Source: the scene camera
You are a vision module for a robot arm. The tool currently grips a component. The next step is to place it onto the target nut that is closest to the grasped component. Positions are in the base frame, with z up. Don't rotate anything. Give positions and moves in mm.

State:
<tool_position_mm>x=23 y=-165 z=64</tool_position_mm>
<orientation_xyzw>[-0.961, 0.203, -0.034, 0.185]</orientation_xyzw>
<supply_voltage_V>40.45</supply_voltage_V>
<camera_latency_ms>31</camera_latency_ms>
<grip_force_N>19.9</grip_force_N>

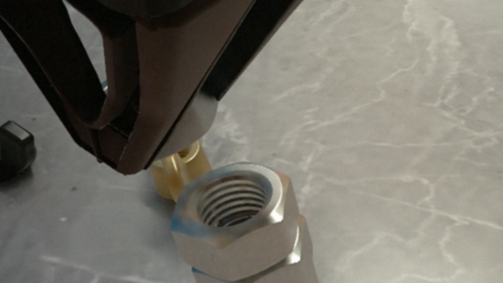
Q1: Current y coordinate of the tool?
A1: -165 mm
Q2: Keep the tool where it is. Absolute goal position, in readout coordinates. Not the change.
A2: x=23 y=-165 z=64
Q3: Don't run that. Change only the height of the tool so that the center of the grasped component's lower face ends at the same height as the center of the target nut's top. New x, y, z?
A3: x=23 y=-165 z=54
